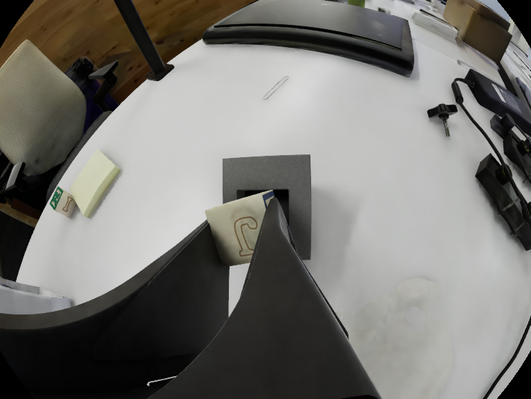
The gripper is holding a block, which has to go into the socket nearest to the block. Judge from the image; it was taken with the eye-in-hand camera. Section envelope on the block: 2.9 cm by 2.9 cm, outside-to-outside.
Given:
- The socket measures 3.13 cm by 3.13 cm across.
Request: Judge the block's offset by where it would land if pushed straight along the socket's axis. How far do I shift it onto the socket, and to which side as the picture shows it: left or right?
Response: 3 mm to the right
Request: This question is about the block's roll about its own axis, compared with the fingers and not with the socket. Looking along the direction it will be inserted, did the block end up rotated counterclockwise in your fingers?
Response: Yes
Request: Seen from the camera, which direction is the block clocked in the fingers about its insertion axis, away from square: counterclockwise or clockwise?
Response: counterclockwise
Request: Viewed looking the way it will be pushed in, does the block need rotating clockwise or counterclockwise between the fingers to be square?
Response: clockwise
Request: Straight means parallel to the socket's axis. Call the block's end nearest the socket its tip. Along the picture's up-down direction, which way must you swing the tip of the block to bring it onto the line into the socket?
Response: Downward
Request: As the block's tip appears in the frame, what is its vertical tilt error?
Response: Tip tilted up
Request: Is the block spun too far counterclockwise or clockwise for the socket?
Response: Counterclockwise
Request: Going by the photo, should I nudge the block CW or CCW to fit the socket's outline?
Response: Nudge it 15° CW.
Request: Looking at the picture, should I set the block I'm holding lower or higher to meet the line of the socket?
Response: higher
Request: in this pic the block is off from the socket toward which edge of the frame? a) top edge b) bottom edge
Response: b
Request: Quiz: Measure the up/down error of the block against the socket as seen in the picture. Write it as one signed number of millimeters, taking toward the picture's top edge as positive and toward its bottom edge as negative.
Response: -2 mm
